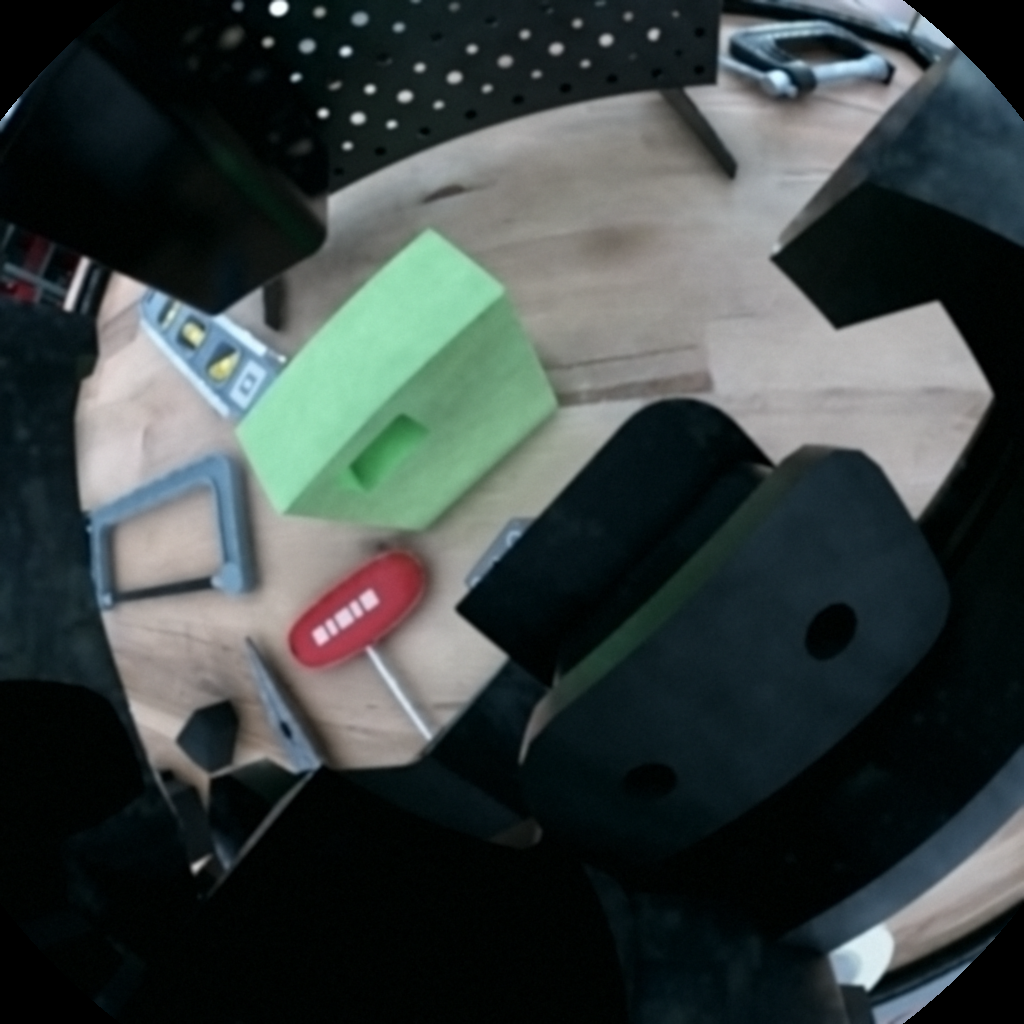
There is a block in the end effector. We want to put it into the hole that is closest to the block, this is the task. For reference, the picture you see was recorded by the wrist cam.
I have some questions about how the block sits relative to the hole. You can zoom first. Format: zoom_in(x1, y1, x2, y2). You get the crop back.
zoom_in(180, 280, 560, 660)
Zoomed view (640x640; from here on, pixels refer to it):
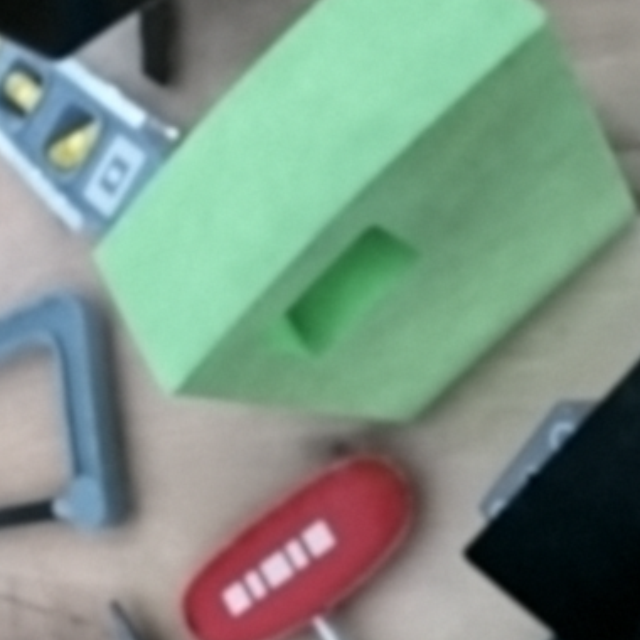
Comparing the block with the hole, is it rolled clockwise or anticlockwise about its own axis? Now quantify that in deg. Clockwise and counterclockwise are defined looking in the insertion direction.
20° anticlockwise
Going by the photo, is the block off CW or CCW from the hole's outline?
It's off 20° CCW.
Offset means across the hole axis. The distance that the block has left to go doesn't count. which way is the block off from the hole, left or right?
right
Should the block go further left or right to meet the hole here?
left
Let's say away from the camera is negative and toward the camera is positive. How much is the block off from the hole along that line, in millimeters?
-13.9 mm
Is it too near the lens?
No
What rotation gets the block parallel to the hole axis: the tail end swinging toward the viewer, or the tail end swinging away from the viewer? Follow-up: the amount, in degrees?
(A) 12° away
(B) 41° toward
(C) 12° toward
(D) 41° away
A
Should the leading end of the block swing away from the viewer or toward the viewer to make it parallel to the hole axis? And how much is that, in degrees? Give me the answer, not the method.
12° toward
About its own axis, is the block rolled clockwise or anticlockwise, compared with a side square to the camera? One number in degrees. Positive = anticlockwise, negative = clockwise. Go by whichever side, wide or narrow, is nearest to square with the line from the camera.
+31
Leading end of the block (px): (546,450)
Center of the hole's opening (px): (341,296)
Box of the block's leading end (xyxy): [472, 393, 617, 507]
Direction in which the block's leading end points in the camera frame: [-0.60, -0.69, 0.41]
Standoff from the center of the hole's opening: 36.8 mm
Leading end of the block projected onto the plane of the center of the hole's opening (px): (413,288)
